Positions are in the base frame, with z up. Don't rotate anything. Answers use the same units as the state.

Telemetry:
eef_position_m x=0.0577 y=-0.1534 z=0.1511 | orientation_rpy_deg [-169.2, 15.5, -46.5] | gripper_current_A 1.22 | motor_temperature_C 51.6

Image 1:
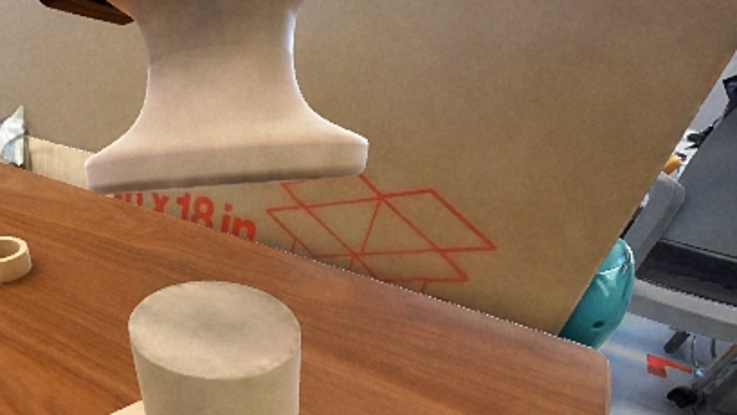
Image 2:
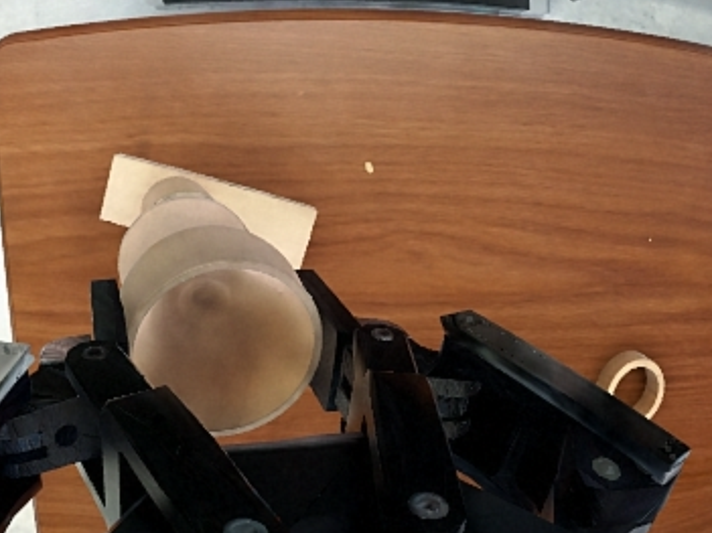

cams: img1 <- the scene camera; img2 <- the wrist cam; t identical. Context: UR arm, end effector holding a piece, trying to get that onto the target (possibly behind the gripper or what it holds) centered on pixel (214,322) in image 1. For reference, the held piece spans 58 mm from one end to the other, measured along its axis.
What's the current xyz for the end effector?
x=0.0577 y=-0.1534 z=0.1511
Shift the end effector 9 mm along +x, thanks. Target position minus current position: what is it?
x=0.0090 y=0.0000 z=0.0000
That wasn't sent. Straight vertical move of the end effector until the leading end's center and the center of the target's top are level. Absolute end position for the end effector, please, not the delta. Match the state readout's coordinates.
x=0.0577 y=-0.1534 z=0.1287
